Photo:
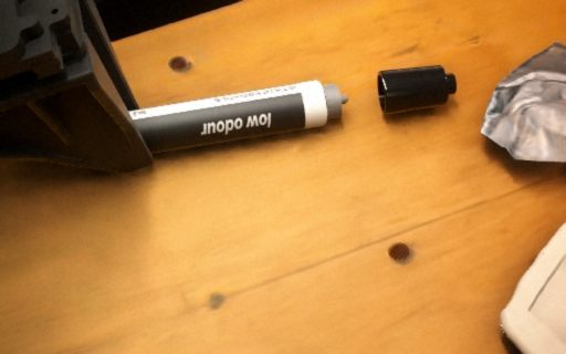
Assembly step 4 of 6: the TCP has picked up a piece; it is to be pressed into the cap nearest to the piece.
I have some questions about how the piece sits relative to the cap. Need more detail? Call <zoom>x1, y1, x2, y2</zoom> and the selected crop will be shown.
<zoom>210, 0, 440, 230</zoom>
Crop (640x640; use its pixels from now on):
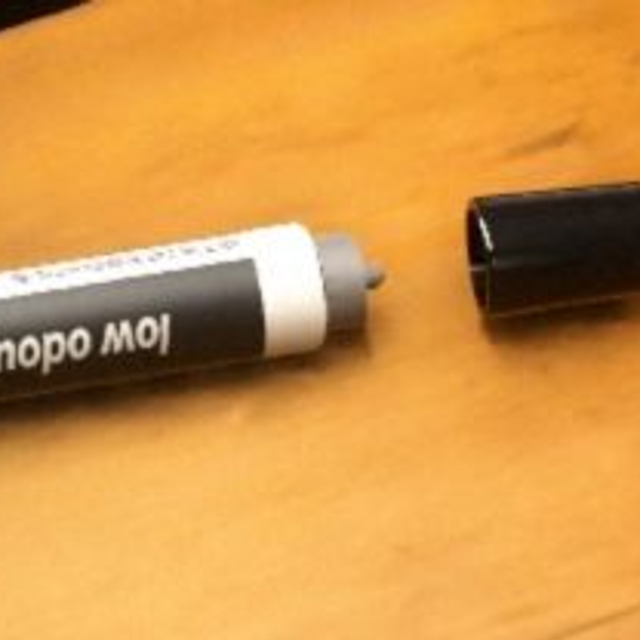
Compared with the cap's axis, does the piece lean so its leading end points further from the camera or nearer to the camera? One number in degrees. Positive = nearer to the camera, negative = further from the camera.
-5.0
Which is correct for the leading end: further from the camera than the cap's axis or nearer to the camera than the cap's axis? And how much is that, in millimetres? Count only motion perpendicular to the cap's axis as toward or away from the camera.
Hard to tell from this view: probably between 6 mm nearer and 6 mm further. I'd look again from closer, or from another side.
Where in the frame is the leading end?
(384, 274)
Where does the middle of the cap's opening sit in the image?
(477, 258)
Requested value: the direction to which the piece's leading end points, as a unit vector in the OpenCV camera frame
[0.97, -0.17, 0.16]
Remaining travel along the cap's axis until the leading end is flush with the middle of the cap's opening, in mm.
13 mm
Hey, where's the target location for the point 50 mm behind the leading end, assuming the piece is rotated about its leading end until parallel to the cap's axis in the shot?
(35, 318)
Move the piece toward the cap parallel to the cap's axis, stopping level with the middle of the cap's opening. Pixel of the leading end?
(476, 262)
